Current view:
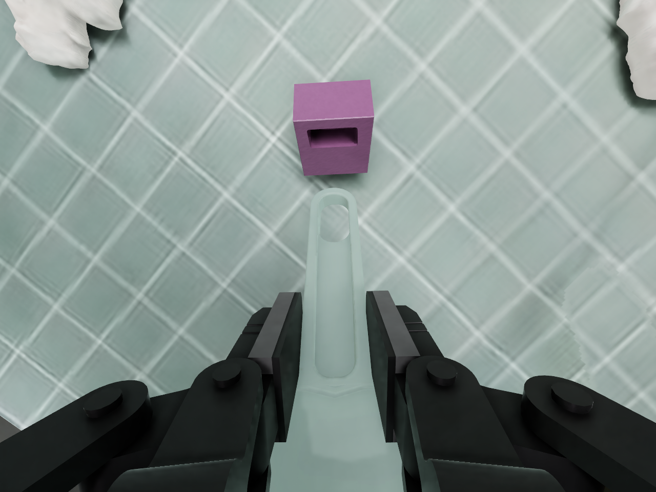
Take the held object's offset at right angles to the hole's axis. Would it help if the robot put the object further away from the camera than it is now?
No
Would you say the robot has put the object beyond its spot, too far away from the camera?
Yes
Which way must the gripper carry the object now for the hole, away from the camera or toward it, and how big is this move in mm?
Toward the camera, 2.6 mm.
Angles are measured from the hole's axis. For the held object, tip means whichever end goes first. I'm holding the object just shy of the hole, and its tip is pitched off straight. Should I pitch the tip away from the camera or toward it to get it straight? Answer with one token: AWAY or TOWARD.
TOWARD
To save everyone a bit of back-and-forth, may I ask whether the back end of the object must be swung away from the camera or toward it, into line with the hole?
Away
